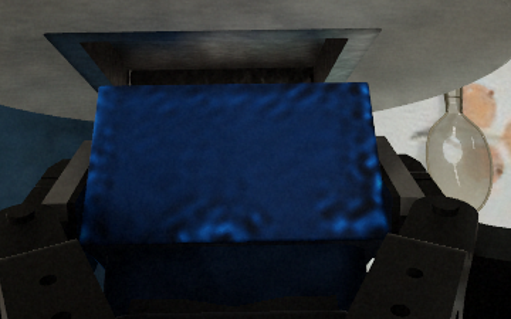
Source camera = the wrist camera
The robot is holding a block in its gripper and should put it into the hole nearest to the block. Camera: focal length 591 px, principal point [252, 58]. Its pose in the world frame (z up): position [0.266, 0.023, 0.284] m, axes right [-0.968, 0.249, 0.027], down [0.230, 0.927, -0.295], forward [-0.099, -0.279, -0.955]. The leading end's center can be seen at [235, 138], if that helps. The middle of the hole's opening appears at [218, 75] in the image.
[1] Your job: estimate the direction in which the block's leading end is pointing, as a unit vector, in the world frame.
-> [-0.23, -0.94, -0.24]
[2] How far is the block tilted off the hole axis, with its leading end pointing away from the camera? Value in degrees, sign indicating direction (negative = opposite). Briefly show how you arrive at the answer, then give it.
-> If it were straight, the block would be seen about 81° from end-on
It's seen about 67° from end-on
Its back end leans 81 - 67 = 14° towards the camera, so its leading end points away from the camera
Answer: 14
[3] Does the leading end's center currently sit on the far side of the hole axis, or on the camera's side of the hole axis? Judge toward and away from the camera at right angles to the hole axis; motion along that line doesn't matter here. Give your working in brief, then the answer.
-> Leading end at [235, 138], hole at [218, 75]
Gap along the axis ≈ 18.9 mm
Pushed straight in, it lands at [234, 72]
Its miss has a component of 3.0 px towards the camera
Scale that way ≈ 0.92 px/mm
Offset = 3.0 / 0.92 = 3.3 mm
Answer: camera's side
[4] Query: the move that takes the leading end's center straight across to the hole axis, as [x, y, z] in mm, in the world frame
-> [4.6, -1.1, -3.2]
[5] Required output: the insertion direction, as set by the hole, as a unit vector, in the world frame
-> [-0.22, -0.97, 0.00]
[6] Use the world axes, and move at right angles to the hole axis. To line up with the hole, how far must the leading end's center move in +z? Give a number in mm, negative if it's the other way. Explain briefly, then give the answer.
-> Move right ≈ -4.7 mm, along [-0.97, 0.22, -0.01]
Move away from the camera ≈ 3.3 mm, along [0.01, 0.00, -1.00]
z: -4.7 × -0.01 + 3.3 × -1.0 = -3.3 mm
Answer: -3.3
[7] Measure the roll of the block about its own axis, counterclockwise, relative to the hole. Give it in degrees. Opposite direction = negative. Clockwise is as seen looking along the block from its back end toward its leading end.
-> 1
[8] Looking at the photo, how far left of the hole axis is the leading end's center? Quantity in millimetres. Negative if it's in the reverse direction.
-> -4.7
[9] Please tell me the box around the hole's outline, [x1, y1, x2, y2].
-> [78, 37, 349, 102]
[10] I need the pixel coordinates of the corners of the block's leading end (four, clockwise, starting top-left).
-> [97, 86], [369, 82], [334, 174], [139, 178]
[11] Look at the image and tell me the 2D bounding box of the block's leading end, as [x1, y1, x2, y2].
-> [97, 82, 369, 178]
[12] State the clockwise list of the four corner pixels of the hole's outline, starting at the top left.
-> [78, 42], [349, 37], [314, 99], [126, 102]
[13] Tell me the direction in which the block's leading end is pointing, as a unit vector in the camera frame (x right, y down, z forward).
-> [-0.02, -0.86, 0.51]
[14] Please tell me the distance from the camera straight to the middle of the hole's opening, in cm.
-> 17.3 cm
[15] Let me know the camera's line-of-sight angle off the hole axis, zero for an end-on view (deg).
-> 75 degrees
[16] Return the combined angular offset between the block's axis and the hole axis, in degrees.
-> 14 degrees
